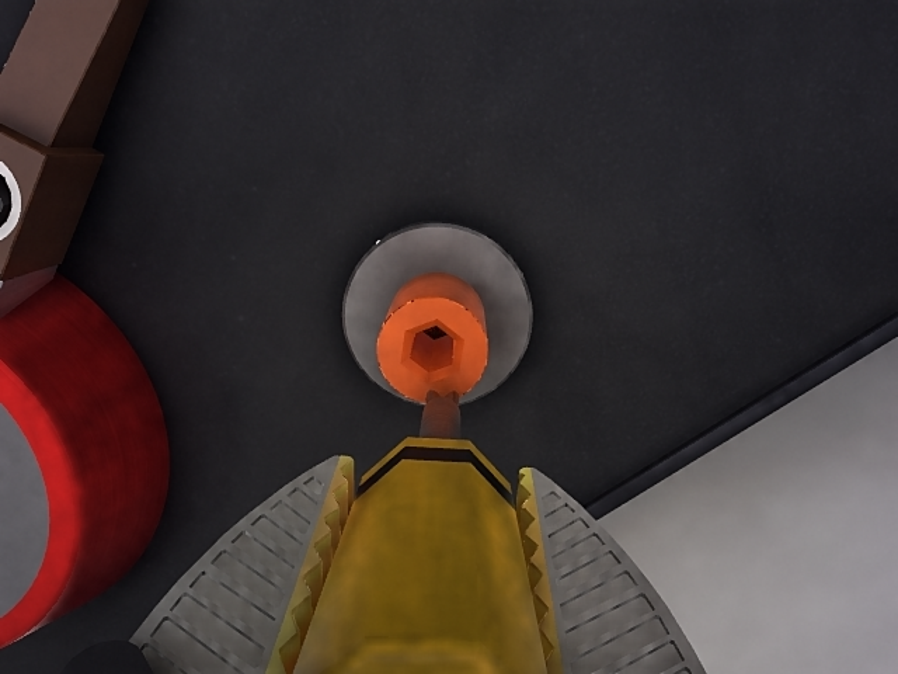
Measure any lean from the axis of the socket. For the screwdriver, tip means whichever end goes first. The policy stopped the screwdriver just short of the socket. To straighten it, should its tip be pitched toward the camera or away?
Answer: Its tip should be pitched toward the camera.
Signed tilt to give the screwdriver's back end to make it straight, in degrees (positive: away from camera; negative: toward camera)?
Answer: +6°
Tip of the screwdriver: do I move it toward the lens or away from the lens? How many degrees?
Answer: Toward the lens, 6°
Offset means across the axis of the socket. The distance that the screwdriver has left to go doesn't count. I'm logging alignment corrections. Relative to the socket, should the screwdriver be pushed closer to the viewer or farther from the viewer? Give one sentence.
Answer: It should be pushed closer to the viewer.
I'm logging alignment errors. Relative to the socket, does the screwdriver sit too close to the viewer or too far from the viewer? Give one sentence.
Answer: It sits too far from the viewer.
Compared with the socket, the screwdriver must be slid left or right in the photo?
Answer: Left
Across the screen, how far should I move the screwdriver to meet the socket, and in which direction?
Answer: 3.9 mm to the left
